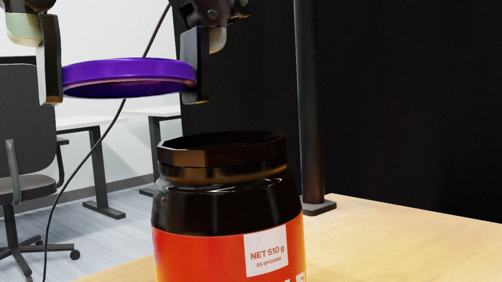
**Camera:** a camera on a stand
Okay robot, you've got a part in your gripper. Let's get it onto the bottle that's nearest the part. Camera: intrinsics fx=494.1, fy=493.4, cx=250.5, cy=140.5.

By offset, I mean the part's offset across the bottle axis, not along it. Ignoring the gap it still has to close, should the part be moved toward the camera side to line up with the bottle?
Yes
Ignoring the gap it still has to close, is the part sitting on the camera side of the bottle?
No
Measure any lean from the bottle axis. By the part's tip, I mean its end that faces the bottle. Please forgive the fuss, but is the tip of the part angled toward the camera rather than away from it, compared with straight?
Yes
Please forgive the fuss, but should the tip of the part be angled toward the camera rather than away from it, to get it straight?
No
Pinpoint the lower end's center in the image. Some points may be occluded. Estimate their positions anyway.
(127, 90)
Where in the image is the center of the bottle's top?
(221, 138)
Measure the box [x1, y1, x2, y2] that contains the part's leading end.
[52, 78, 197, 99]
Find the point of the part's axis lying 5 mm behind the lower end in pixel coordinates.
(126, 79)
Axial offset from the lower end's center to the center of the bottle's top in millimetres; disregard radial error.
24.8 mm
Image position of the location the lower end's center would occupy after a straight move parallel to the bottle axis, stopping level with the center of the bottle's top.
(132, 141)
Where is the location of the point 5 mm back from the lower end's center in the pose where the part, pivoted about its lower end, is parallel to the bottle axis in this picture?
(126, 79)
